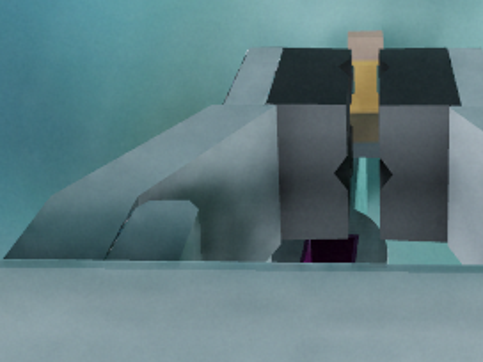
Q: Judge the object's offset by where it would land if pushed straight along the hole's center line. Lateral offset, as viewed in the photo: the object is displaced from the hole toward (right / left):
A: Right
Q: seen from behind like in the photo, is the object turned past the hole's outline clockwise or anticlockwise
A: anticlockwise
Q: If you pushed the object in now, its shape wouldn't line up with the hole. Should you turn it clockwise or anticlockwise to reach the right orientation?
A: Turn it clockwise.
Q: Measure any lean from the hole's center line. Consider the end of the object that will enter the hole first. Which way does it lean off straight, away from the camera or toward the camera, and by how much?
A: Toward the camera, 5°
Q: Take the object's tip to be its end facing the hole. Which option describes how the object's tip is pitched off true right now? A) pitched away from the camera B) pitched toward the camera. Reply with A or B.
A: B
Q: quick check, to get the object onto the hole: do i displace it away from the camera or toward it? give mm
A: toward the camera, 6.4 mm
